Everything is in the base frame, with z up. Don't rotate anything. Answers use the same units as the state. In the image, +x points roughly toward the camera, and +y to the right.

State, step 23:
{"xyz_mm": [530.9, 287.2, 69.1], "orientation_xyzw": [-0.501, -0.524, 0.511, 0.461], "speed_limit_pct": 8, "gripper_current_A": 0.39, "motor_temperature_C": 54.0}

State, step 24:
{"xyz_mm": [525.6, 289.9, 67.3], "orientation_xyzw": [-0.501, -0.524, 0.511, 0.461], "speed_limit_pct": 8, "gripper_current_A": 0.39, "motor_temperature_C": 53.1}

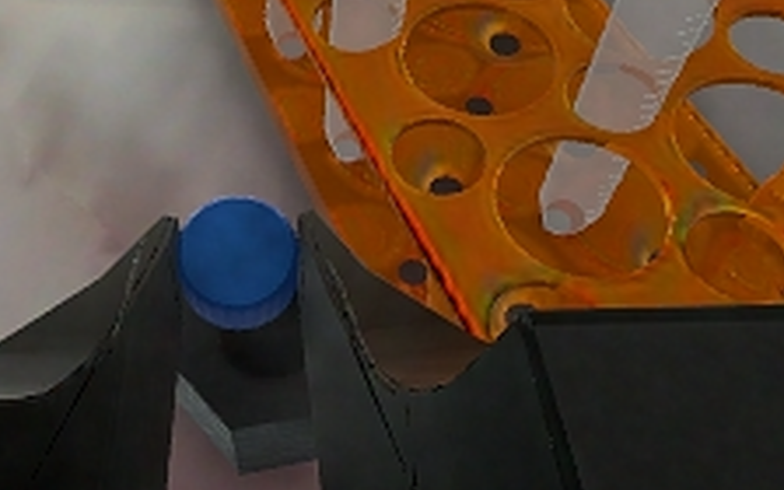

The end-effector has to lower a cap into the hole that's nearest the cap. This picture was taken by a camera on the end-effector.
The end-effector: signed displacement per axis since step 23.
[-5.3, 2.7, -1.8]
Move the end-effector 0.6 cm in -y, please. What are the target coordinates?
[525.6, 283.9, 67.3]
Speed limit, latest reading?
8%
